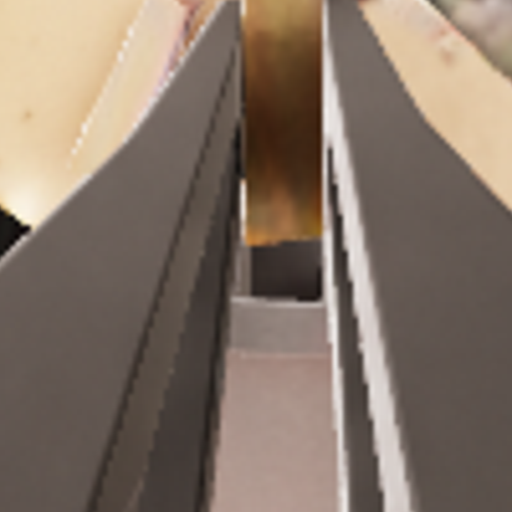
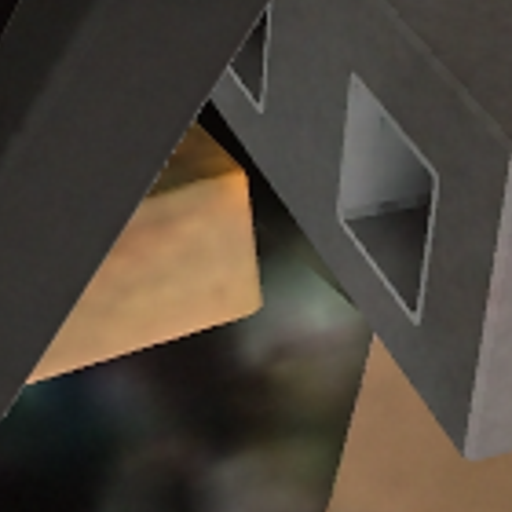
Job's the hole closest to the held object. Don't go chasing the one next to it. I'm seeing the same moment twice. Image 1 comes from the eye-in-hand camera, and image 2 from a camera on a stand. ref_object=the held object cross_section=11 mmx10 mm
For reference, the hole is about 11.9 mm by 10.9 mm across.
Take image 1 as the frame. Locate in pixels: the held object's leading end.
(283, 212)
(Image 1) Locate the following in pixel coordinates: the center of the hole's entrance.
(282, 262)
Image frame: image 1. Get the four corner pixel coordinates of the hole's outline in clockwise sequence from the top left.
(246, 226), (325, 230), (321, 302), (235, 298)
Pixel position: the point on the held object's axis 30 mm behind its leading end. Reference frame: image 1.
(282, 15)
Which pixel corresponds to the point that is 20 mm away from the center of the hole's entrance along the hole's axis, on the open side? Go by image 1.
(284, 153)
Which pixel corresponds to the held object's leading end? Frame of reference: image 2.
(224, 207)
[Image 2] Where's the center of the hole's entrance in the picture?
(384, 198)
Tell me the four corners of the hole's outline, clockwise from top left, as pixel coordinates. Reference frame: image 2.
(354, 80), (434, 178), (415, 318), (340, 216)
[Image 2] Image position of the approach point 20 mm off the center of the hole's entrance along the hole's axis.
(91, 252)
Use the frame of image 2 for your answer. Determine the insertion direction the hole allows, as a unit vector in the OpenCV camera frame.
[0.93, -0.17, 0.33]
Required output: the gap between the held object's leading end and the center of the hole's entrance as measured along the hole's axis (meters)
0.0112 m
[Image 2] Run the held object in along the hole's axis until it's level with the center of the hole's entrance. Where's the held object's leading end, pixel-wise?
(386, 177)
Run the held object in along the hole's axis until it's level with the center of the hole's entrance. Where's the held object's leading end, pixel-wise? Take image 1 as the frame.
(281, 273)
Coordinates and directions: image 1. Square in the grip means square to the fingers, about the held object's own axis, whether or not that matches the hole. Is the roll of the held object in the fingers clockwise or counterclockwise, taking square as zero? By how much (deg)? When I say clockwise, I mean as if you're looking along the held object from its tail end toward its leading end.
Counterclockwise, 6 deg
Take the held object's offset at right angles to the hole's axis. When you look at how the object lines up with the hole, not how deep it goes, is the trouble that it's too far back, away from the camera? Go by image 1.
No
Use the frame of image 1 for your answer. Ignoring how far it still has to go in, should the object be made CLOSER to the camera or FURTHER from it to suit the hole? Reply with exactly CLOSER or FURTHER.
FURTHER
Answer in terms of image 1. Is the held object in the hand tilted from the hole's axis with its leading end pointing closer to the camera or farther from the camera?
Closer
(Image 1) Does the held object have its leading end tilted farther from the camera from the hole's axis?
No
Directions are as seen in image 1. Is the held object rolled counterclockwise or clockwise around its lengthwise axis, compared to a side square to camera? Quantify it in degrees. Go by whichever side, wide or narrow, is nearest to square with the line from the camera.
Counterclockwise, 5 deg
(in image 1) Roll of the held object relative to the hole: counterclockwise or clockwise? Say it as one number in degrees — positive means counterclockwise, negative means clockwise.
10
